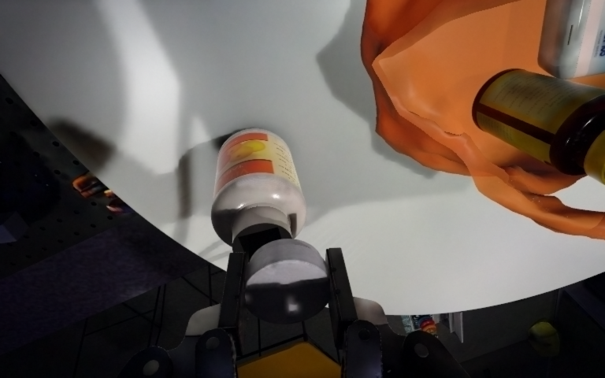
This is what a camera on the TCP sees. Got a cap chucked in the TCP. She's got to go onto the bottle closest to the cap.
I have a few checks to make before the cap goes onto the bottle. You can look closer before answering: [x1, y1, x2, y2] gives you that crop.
[180, 190, 360, 370]
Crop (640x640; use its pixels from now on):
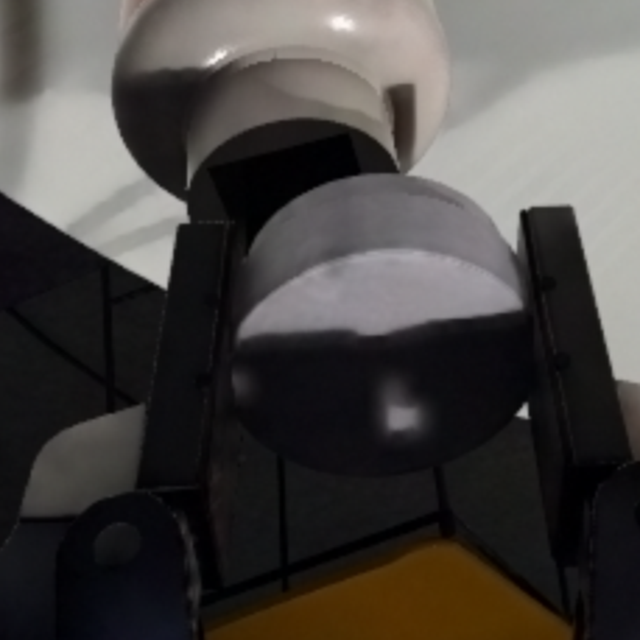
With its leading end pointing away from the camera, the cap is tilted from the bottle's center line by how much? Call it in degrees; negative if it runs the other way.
7
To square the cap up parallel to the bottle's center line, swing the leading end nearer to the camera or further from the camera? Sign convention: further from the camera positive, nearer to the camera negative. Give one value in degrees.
-7
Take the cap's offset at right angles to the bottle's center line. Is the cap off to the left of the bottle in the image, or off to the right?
It's off to the right.
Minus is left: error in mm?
10.0 mm
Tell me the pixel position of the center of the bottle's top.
(296, 199)
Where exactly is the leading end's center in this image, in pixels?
(377, 279)
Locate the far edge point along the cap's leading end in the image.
(386, 372)
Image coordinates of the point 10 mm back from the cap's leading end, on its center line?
(381, 334)
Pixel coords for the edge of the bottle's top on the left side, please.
(186, 215)
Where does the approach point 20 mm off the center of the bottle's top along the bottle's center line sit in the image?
(306, 306)
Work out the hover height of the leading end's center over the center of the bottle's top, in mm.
17.3 mm
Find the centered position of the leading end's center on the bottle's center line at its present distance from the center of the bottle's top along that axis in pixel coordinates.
(304, 290)
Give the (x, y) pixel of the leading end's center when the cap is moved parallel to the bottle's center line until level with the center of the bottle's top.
(362, 189)
